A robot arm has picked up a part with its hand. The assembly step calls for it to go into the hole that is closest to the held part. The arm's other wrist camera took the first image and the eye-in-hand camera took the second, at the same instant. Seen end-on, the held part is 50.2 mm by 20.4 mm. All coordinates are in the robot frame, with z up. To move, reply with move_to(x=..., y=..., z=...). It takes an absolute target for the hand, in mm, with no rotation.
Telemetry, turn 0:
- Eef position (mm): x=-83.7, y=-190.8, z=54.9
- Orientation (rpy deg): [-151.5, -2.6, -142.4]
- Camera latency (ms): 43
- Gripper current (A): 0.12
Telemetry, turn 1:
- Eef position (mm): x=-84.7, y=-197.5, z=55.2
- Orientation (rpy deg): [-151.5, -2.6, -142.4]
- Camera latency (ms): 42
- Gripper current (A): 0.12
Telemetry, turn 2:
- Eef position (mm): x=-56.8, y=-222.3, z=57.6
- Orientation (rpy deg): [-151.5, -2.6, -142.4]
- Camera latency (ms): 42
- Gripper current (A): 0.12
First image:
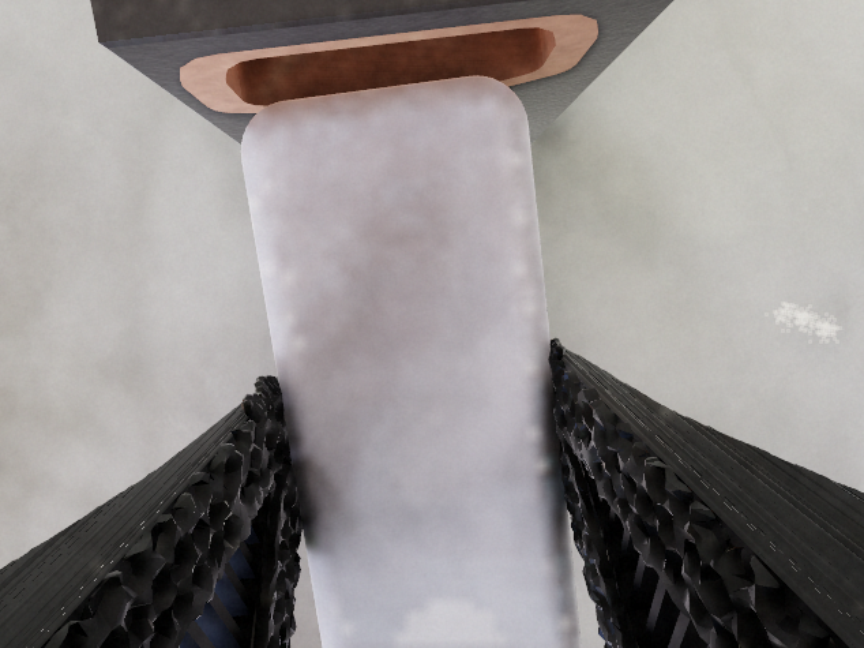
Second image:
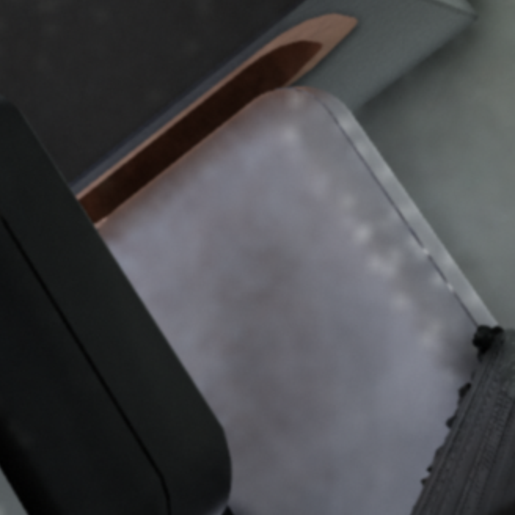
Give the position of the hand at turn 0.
x=-83.7, y=-190.8, z=54.9
